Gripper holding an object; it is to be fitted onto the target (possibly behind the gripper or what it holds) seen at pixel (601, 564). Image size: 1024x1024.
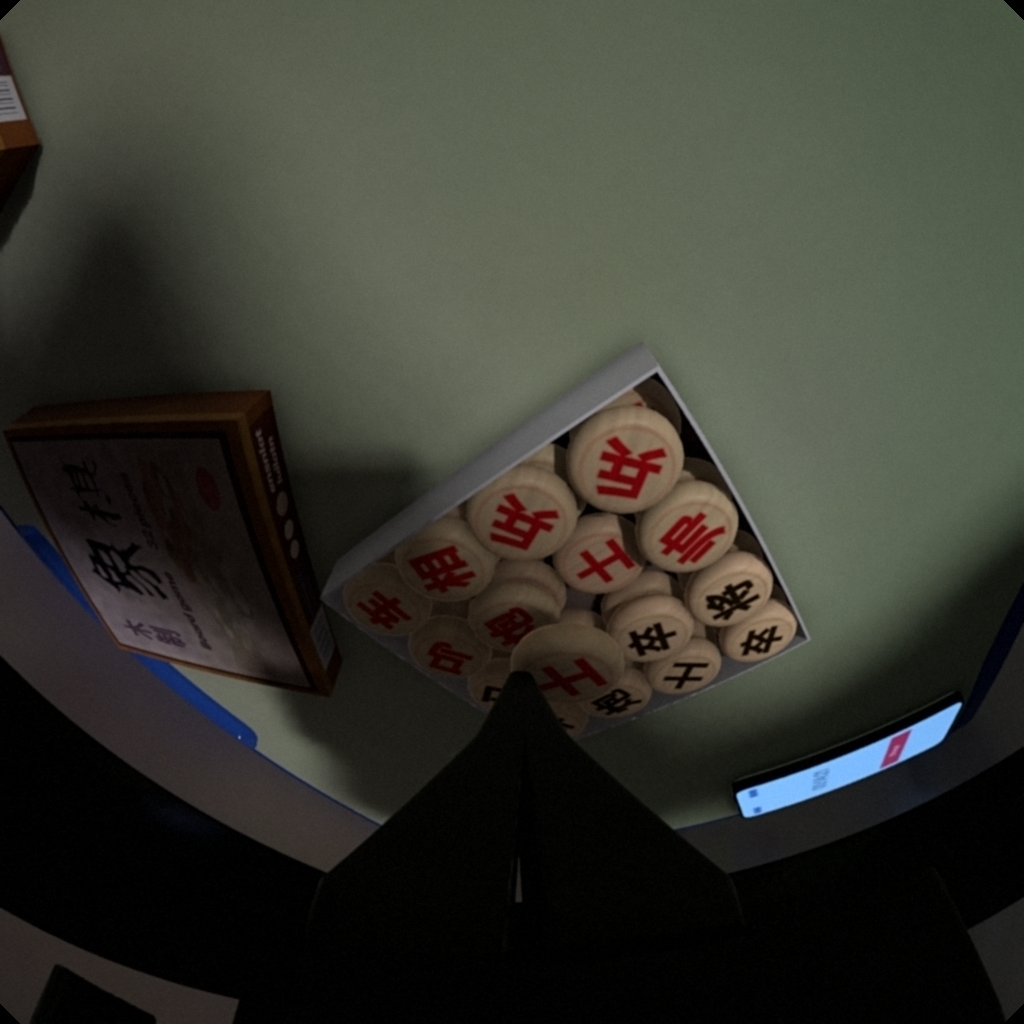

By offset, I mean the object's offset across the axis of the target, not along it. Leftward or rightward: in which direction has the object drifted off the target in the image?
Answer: Leftward

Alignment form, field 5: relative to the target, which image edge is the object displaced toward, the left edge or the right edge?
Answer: Left edge

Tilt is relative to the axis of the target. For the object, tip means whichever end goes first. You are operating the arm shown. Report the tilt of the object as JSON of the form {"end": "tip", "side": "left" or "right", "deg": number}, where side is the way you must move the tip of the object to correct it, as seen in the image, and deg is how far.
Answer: {"end": "tip", "side": "left", "deg": 2}

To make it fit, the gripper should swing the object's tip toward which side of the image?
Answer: Left

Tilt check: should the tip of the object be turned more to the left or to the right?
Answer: left

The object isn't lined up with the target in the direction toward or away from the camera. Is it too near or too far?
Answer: Too far
